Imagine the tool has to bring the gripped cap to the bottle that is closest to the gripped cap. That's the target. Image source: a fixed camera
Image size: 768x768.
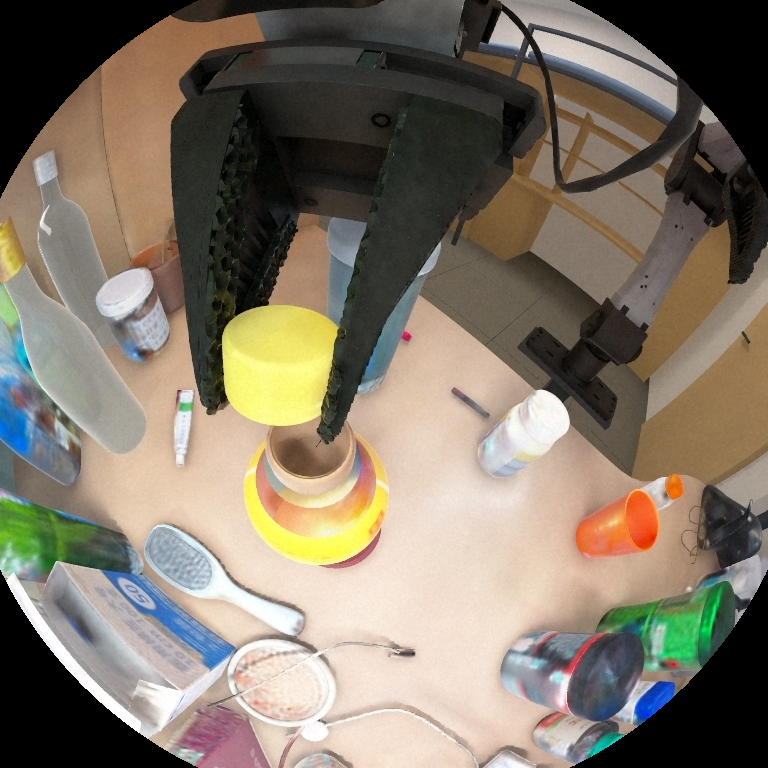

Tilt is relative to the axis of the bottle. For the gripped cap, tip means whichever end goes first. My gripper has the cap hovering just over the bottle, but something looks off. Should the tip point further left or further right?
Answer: Further right.

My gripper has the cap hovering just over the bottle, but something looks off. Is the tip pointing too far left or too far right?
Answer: Too far left.

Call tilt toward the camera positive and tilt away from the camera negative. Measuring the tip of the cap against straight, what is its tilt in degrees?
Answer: +14°

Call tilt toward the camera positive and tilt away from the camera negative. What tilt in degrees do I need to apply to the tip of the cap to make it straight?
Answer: -14°

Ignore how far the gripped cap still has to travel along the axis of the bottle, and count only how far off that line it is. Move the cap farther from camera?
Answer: No

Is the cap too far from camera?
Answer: Yes
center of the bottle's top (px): (309, 439)
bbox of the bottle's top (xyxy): [267, 402, 353, 481]
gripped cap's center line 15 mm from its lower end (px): (283, 336)
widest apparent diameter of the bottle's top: 87 px
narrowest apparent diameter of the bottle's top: 78 px
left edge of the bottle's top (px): (266, 446)
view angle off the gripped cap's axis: 50°
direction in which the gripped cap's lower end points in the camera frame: [-0.24, 0.76, 0.60]
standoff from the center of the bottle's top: 11.5 mm
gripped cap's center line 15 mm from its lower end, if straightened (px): (274, 346)
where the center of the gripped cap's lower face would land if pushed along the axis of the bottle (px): (285, 406)
